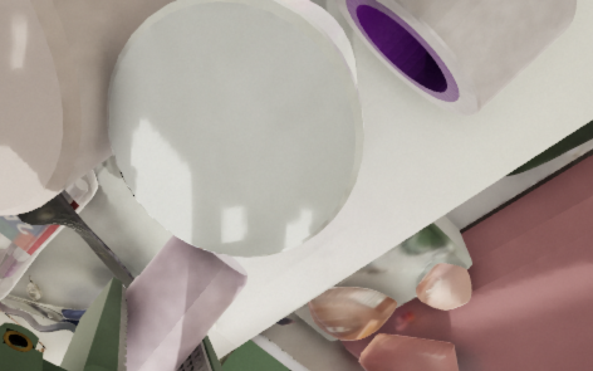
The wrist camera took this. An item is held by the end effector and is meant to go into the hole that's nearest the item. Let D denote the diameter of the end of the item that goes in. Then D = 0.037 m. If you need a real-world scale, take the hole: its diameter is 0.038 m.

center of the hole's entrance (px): (400, 50)
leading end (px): (217, 250)
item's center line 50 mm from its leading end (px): (144, 339)
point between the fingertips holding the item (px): (147, 330)
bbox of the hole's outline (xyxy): [356, 4, 447, 92]
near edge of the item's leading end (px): (213, 254)
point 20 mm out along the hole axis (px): (352, 103)
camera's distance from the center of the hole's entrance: 14.4 cm
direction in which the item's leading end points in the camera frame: [0.64, -0.76, -0.10]
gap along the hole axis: 94 mm
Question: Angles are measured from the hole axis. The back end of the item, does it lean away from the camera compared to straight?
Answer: No
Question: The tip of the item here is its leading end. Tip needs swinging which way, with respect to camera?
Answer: Toward the camera.
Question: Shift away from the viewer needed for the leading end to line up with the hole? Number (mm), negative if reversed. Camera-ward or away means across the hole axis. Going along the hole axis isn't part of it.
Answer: -2
